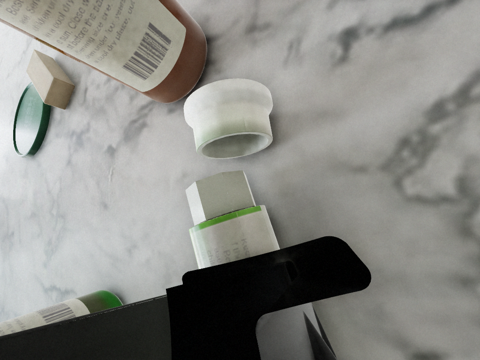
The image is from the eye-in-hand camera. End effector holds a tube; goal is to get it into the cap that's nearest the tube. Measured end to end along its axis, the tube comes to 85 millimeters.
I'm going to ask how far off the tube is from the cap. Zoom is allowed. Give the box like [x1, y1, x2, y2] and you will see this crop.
[120, 90, 300, 270]
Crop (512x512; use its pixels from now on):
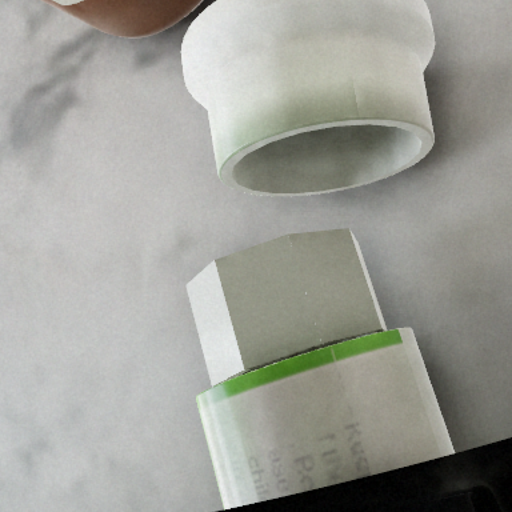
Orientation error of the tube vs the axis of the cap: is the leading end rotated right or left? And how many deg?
8 degrees left
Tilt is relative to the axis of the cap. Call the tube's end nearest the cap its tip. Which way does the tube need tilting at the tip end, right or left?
Right
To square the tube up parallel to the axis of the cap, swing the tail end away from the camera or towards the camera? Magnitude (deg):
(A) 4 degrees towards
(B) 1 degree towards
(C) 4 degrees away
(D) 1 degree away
C
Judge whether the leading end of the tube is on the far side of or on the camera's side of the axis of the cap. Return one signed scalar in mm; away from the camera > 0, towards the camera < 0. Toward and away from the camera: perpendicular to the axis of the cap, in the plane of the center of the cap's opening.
3
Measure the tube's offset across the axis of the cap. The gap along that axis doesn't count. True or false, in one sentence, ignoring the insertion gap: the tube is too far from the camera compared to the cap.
True, it is too far from the camera.
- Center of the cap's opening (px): (327, 163)
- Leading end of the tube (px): (275, 262)
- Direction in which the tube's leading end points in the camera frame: [-0.30, -0.93, 0.22]
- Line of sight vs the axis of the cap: 72 degrees
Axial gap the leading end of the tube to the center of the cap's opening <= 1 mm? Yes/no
No
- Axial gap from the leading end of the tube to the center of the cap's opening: 12 mm
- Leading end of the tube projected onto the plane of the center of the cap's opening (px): (263, 180)
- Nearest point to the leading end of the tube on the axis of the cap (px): (342, 248)
